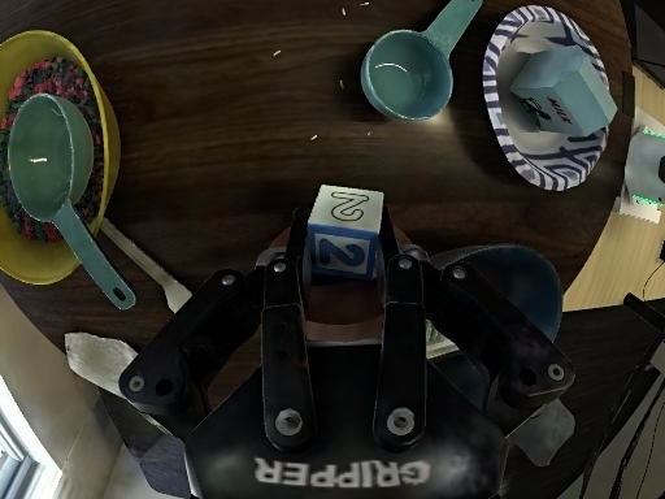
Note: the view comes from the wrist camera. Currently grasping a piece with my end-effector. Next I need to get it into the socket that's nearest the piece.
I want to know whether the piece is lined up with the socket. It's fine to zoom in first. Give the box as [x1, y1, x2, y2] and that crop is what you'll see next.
[250, 180, 410, 340]
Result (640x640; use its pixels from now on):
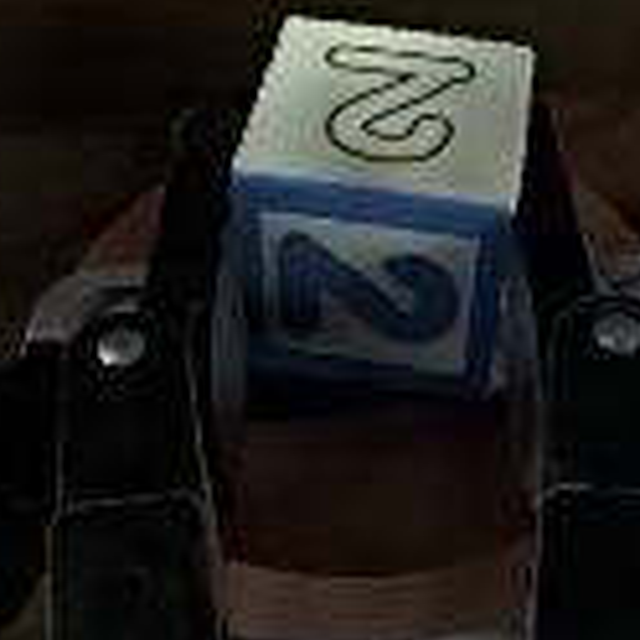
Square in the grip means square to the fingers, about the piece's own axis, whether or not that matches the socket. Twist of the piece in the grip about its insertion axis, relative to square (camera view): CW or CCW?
CW
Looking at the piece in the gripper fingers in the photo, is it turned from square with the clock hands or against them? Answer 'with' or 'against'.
with
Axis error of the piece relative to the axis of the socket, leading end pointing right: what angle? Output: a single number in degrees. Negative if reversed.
-4
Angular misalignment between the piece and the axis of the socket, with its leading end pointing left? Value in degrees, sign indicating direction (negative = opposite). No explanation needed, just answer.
4
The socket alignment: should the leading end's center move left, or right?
left
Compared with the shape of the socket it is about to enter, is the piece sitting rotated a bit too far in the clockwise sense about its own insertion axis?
Yes
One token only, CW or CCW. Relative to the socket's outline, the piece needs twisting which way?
CCW
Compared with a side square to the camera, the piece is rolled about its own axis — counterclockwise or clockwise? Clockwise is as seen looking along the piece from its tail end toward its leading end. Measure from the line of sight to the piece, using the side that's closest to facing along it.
clockwise
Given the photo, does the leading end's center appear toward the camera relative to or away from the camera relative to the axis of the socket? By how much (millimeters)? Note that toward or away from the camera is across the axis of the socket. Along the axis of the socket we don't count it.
0.2 mm toward
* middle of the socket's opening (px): x=359, y=310
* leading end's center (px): x=381, y=294
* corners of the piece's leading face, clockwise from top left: x=289, y=198, x=509, y=227, x=487, y=405, x=236, y=368
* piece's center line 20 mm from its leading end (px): x=388, y=172
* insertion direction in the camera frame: [0.06, 0.73, 0.68]
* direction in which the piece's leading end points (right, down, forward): [-0.01, 0.71, 0.70]
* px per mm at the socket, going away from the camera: 5.5
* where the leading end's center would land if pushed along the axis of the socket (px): x=381, y=309
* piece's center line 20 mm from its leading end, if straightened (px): x=375, y=169
